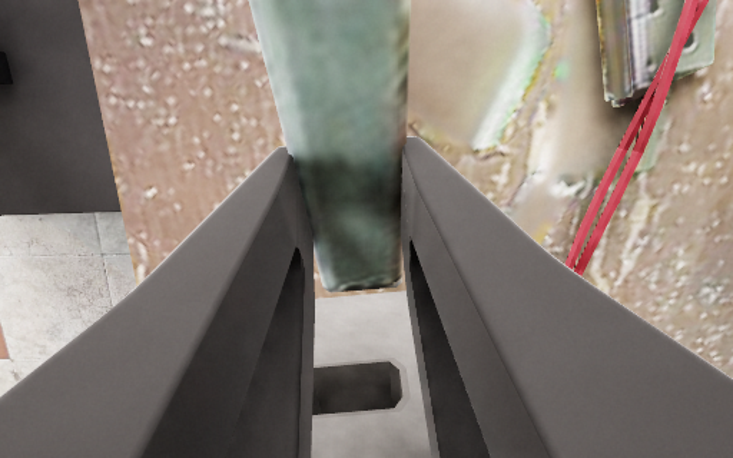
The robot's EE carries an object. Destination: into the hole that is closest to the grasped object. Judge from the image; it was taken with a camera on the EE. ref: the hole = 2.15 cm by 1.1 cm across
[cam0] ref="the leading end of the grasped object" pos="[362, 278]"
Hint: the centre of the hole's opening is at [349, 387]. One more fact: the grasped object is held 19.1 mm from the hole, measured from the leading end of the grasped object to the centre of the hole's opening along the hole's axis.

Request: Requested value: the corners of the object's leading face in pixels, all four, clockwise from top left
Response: [323, 271], [399, 264], [403, 287], [323, 294]
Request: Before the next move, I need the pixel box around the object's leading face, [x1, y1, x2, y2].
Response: [323, 264, 403, 294]
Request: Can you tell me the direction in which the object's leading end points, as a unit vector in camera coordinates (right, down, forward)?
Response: [0.05, 0.65, 0.76]
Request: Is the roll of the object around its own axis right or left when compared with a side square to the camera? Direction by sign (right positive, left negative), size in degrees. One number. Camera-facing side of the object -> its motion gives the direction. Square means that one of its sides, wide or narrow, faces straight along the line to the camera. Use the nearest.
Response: -1.2
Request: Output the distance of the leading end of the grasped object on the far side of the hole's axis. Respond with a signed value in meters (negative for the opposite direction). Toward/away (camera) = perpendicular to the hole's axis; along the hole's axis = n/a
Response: 0.0111
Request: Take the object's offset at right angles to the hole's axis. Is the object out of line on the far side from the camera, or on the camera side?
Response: On the far side from the camera, 11.1 mm.
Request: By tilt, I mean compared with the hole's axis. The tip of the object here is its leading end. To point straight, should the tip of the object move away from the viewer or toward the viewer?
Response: toward
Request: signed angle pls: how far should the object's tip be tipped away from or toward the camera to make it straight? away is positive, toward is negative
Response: -15.2°
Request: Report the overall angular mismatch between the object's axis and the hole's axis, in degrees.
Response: 15.2 degrees
